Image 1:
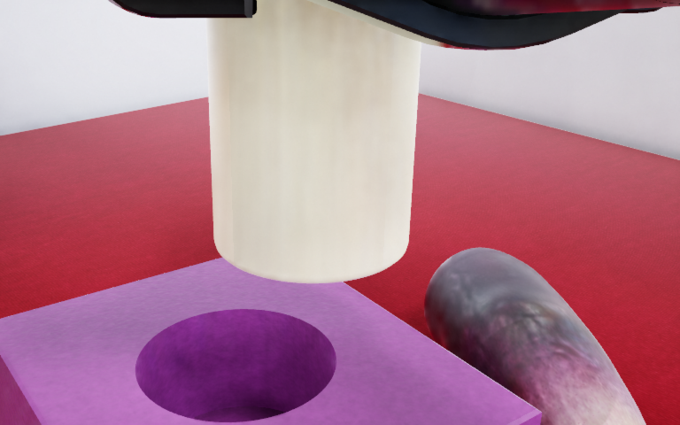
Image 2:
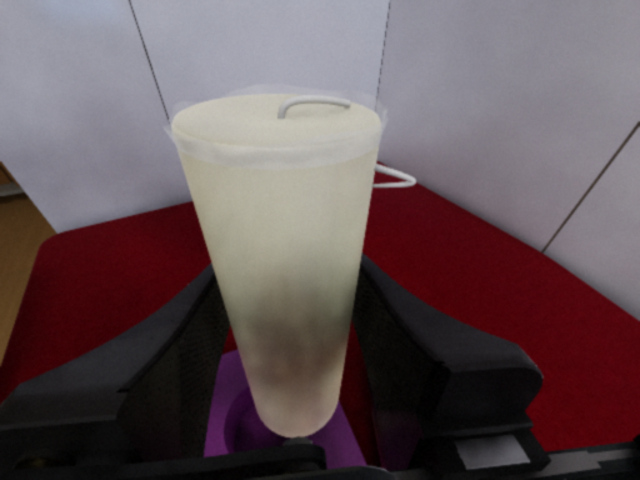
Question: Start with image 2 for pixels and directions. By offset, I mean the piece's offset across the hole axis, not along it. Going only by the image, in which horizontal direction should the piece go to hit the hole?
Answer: Leftward

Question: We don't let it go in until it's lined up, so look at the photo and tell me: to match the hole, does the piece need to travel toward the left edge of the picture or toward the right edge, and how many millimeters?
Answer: Toward the left edge, 21.8 mm

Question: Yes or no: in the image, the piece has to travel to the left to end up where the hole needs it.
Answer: Yes

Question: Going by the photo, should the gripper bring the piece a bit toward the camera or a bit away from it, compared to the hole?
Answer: A bit toward the camera, 1.0 mm.

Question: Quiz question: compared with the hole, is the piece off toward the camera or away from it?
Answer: Away from it
